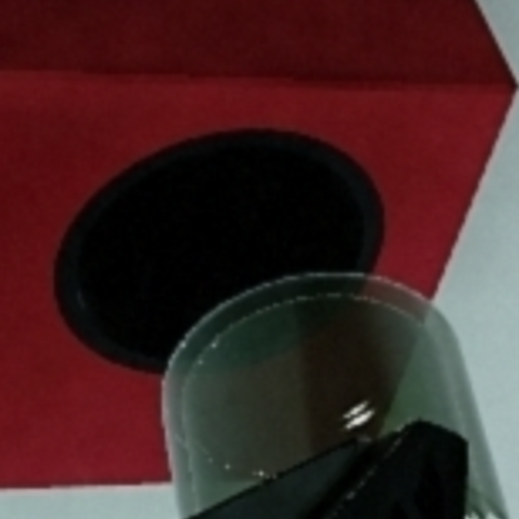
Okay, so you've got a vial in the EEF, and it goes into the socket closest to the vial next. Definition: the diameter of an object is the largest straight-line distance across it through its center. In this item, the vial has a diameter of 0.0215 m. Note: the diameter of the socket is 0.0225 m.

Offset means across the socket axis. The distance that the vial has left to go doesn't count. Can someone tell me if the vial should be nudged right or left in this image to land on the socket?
It should be nudged left.

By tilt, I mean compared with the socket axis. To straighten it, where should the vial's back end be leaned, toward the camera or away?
It should be leaned away from the camera.

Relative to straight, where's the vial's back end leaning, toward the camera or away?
It's leaning toward the camera.

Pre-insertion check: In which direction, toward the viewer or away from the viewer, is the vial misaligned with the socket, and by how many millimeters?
Toward the viewer, 2.5 mm

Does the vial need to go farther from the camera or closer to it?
Farther from the camera, by 2.5 mm.

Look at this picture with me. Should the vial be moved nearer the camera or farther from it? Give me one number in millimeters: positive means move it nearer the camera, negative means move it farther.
-2.5 mm

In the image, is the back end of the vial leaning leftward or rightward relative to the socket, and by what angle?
Leftward, 6°
